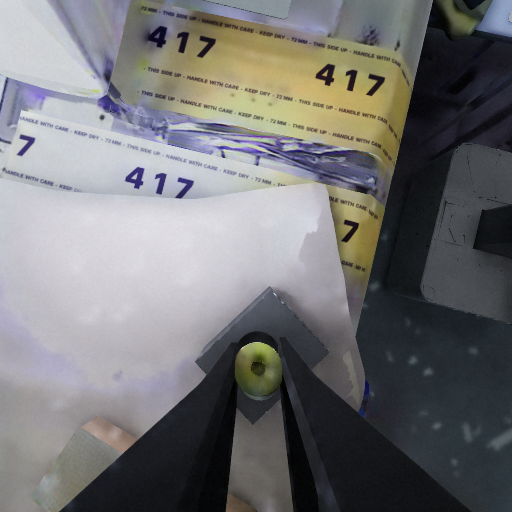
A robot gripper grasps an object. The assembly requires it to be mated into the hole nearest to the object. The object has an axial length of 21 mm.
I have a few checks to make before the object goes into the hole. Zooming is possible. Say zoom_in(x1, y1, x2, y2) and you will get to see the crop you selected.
zoom_in(170, 310, 330, 470)
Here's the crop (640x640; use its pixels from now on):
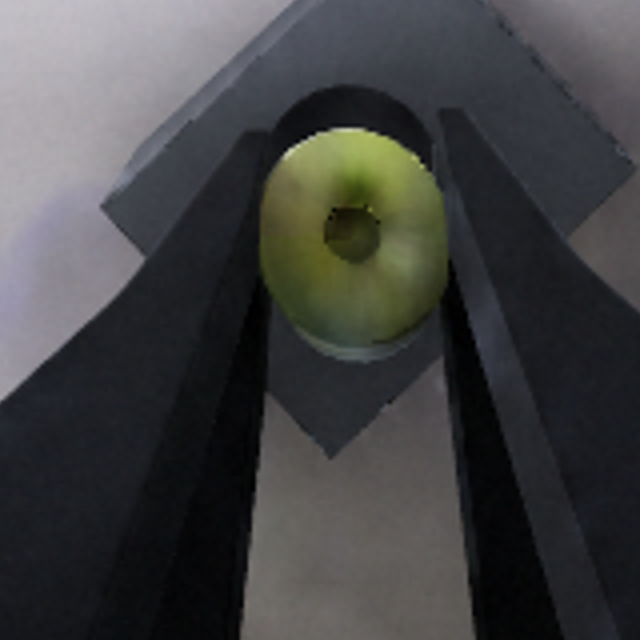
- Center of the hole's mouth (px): (352, 177)
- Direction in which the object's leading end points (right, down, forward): [0.02, 0.59, 0.81]
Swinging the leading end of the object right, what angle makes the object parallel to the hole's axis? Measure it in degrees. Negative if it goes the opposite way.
-1
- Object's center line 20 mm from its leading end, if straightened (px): (354, 363)
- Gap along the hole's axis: 0.0258 m
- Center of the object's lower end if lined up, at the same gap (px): (351, 264)
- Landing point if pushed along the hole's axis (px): (354, 175)
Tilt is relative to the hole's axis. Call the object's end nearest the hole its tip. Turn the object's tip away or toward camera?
toward
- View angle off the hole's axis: 21°
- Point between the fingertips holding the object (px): (353, 161)
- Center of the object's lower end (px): (354, 262)
